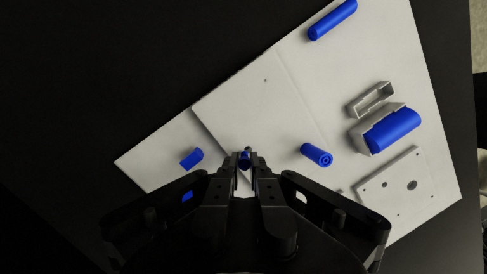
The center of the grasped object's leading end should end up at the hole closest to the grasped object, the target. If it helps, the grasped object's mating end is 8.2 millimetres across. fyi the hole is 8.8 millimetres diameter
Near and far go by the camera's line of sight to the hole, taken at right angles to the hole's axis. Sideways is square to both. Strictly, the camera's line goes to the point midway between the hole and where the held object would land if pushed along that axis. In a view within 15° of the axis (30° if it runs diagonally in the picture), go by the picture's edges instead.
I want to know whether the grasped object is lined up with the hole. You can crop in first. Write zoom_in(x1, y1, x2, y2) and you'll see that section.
zoom_in(200, 110, 300, 210)
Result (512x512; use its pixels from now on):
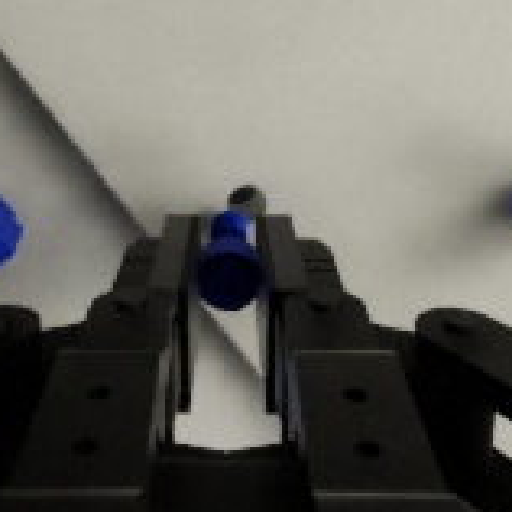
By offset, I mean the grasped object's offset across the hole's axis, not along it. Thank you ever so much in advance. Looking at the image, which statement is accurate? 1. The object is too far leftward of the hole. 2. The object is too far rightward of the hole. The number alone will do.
1
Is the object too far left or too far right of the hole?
left
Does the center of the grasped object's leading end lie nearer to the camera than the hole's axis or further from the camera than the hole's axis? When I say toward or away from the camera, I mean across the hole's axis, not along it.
further
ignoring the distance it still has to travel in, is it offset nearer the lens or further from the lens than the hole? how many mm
further from the lens, 2.8 mm
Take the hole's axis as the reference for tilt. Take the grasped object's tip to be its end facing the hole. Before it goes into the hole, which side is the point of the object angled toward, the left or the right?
It's angled toward the right.
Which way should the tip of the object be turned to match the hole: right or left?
Left
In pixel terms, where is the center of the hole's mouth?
x=246, y=204
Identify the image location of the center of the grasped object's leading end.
x=228, y=226
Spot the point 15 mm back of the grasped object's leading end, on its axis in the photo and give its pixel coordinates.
x=228, y=253
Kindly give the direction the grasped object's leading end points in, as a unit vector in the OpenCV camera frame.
[0.01, -0.27, 0.96]
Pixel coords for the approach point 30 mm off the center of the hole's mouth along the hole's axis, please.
x=271, y=254
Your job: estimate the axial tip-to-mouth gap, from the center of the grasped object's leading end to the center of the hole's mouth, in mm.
0.7
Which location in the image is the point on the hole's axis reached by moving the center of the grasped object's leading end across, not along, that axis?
x=247, y=205
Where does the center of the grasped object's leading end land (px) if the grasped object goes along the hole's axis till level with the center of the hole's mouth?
x=228, y=225
